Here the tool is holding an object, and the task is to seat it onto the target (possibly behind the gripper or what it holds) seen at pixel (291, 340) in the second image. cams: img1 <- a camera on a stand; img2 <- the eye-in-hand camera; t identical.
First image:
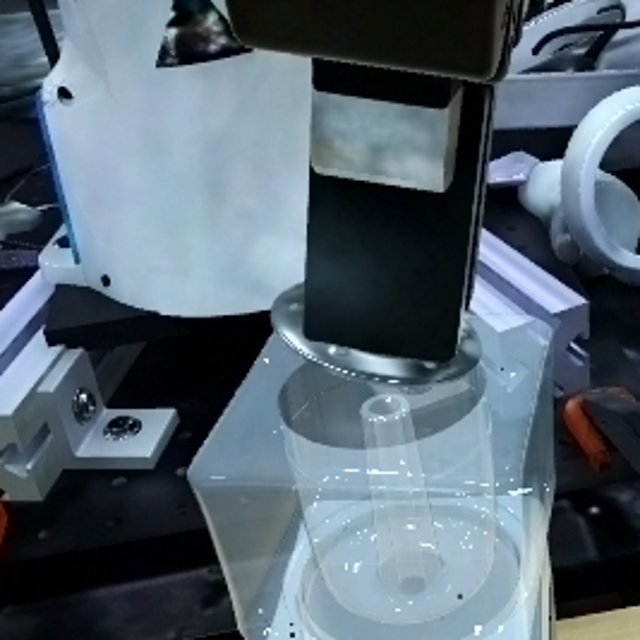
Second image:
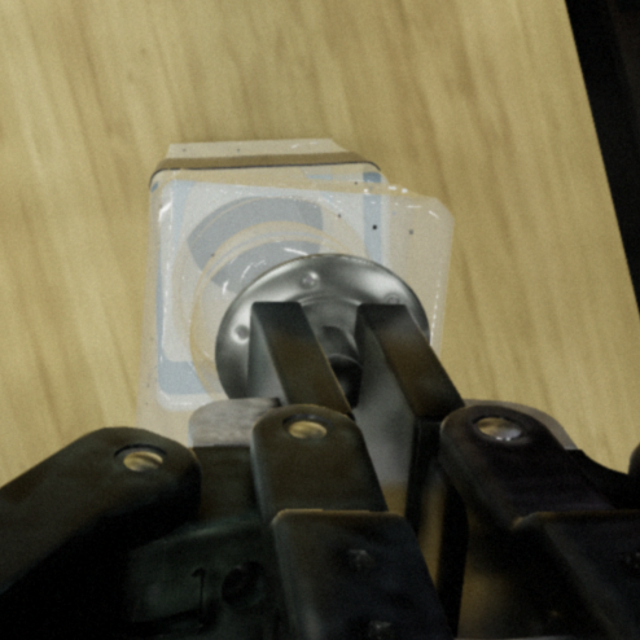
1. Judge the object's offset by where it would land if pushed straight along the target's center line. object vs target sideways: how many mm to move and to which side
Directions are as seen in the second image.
4.1 mm, left

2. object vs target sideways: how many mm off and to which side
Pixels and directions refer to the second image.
4.1 mm, right

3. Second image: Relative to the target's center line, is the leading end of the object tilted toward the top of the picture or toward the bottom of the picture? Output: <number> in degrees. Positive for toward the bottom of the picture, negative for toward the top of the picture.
-18

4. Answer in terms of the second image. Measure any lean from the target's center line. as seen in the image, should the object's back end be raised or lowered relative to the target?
it should be raised.

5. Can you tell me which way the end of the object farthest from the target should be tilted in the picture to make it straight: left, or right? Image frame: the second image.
Left

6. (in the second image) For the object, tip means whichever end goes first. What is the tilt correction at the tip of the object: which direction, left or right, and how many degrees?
Right, 4°

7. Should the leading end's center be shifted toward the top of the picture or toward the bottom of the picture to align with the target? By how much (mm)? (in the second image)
0.5 mm down

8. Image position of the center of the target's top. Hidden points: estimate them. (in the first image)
[382, 386]

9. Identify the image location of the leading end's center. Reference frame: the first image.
[377, 331]

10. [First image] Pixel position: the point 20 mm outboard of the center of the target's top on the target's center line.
[363, 264]

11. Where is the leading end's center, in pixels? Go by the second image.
[322, 348]

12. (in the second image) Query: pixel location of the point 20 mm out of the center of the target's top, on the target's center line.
[300, 373]

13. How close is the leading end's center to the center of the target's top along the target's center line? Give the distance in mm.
7.0 mm

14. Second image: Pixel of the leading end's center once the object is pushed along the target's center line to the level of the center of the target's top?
[317, 338]

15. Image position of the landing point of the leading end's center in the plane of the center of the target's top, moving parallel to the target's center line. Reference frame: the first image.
[383, 371]
